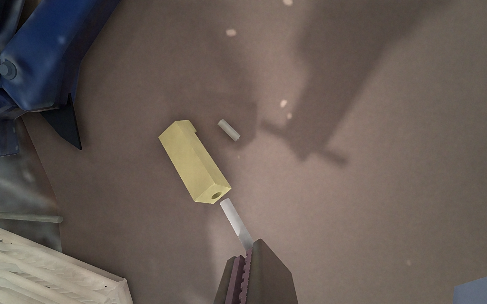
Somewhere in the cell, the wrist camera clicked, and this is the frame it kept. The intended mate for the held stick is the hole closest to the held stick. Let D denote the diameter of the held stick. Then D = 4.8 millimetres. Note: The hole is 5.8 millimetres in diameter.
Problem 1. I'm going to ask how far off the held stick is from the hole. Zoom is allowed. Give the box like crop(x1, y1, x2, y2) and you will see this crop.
crop(190, 180, 290, 280)
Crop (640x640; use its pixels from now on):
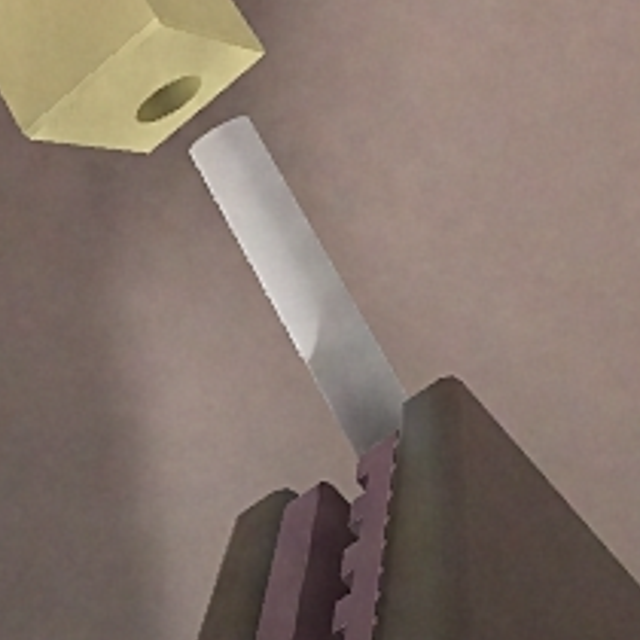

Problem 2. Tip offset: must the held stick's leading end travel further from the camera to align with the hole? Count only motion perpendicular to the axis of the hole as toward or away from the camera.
Yes

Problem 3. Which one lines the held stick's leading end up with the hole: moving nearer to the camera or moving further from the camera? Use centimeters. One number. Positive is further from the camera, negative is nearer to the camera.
0.5

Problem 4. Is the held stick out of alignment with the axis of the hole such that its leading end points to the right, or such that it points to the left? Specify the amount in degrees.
Right, 3°

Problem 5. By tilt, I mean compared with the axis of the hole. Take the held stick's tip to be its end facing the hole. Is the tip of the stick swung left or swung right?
It's swung right.

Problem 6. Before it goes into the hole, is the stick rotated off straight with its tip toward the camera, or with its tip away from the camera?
It's rotated with its tip toward the camera.

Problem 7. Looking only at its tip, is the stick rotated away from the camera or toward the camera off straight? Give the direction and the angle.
Toward the camera, 6°

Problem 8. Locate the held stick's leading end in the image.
(219, 134)

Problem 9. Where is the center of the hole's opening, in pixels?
(169, 99)

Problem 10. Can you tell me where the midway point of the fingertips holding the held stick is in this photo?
(440, 595)

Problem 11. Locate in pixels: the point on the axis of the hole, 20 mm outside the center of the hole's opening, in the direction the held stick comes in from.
(310, 327)

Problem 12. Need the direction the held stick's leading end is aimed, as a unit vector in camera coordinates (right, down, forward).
[-0.51, -0.78, 0.36]

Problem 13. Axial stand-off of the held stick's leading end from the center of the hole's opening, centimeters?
0.6 cm

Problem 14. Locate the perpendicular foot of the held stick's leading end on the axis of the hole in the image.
(210, 165)

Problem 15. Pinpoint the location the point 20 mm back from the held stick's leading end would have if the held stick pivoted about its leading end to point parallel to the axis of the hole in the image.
(374, 381)

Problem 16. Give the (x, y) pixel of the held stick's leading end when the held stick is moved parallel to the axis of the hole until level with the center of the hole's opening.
(176, 67)
